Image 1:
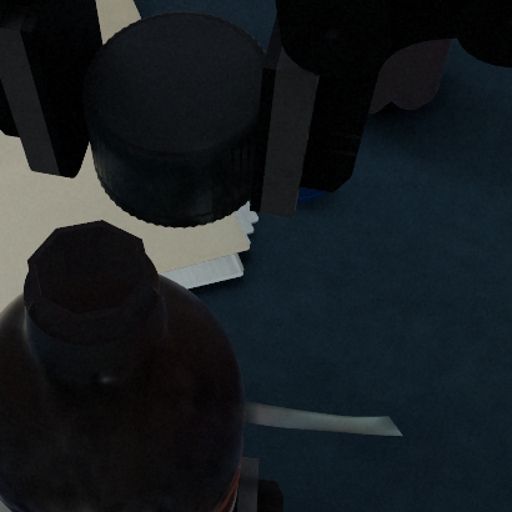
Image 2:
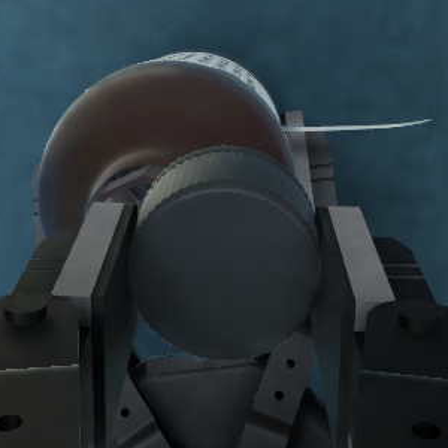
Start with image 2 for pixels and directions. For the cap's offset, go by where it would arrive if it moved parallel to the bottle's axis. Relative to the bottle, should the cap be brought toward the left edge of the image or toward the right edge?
It should be brought toward the left edge.
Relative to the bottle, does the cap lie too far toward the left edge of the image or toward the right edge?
It lies too far toward the right edge.
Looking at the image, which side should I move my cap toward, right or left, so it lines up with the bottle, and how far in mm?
Left, 16.4 mm
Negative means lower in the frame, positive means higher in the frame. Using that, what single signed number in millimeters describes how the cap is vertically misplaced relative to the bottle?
+7.2 mm
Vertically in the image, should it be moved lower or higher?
Lower
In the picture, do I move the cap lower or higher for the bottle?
Move it lower in the picture.
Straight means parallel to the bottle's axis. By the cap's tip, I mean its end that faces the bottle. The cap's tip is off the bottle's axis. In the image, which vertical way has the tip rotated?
Up
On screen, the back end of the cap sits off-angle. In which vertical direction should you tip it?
Up
